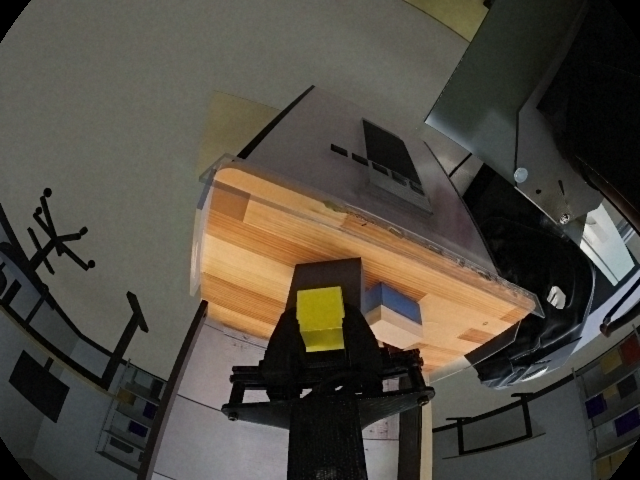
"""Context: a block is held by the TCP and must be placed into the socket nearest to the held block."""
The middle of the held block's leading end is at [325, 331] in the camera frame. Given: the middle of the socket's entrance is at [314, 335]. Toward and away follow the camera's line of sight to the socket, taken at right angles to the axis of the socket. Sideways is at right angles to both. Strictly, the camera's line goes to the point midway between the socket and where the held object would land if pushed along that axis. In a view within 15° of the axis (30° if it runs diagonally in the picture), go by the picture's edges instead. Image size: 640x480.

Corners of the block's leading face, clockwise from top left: [304, 314], [343, 310], [348, 348], [304, 352]
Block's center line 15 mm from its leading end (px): [322, 319]
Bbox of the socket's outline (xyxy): [292, 316, 336, 354]
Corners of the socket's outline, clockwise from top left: [299, 317], [336, 316], [332, 354], [292, 354]
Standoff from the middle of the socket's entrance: 6.0 mm
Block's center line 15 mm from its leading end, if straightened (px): [319, 319]
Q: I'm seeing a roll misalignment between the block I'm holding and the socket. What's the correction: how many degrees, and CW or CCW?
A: 8° CW
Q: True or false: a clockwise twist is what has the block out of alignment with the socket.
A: False
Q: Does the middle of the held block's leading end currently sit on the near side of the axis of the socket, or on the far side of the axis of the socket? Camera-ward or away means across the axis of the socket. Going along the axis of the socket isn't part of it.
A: Near side
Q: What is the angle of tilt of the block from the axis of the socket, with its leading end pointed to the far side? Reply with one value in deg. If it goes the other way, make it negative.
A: +5
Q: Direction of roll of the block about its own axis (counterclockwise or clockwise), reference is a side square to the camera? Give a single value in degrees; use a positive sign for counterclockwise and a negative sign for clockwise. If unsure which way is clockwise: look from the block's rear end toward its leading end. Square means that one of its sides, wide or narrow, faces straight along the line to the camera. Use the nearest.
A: -8
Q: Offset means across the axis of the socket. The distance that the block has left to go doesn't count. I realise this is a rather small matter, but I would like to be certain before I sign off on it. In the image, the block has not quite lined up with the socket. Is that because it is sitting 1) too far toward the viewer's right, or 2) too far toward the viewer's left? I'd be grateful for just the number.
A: 1
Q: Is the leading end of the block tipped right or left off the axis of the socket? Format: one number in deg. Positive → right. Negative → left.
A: -7
